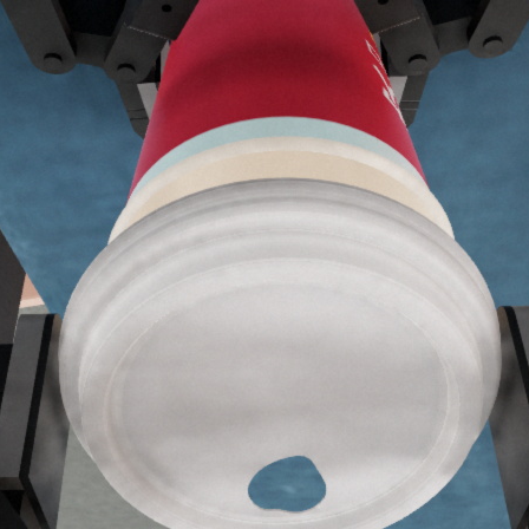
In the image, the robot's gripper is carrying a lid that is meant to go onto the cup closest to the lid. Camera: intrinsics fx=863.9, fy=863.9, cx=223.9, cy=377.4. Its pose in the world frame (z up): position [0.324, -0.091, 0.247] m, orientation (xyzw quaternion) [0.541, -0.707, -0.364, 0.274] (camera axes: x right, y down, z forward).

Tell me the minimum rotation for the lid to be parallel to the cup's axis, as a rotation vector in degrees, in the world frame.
[-3, -13, 0]
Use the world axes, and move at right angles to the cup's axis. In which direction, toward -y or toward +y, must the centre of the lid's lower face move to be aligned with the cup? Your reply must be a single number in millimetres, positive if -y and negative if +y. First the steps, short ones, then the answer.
Move to the right ≈ 1.2 mm, along [-0.19, -0.98, 0.00]
Move away from the viewer ≈ 14.4 mm, along [-0.98, 0.19, 0.00]
y: 1.2 × -0.98 + 14.4 × 0.19 = 1.6 mm
Answer: -1.6
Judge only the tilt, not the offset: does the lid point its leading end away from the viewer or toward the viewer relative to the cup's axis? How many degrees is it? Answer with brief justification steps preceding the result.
If it were straight, the lid would be seen about 54° from end-on
It's seen about 41° from end-on
Its rear end leans 54 - 41 = 13° toward the viewer, so its leading end points away from the viewer
Answer: away, 13°
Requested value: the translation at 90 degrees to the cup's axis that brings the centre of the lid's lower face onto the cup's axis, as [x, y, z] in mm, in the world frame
[-14.3, 1.6, 0.0]
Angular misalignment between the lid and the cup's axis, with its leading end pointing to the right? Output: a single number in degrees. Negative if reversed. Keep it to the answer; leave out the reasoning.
-1
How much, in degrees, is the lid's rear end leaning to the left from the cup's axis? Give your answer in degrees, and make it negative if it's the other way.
-1
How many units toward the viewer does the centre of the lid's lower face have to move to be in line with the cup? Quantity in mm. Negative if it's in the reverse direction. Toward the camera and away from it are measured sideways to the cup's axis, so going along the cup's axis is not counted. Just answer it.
-14.4
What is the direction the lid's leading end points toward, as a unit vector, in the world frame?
[-0.22, 0.06, -0.97]
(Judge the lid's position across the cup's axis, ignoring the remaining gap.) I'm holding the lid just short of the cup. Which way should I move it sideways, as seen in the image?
Right.
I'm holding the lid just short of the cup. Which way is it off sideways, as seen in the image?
Left.
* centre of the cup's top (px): [279, 282]
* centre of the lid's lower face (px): [277, 374]
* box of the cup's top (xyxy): [105, 143, 456, 382]
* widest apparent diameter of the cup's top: 352 px
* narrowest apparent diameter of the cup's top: 239 px
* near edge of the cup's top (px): [274, 142]
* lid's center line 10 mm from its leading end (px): [279, 410]
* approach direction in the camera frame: [0.01, -0.81, 0.58]
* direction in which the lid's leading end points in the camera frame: [0.01, -0.65, 0.76]
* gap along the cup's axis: 36.5 mm
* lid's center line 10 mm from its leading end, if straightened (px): [278, 418]
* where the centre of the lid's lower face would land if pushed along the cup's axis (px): [272, 237]
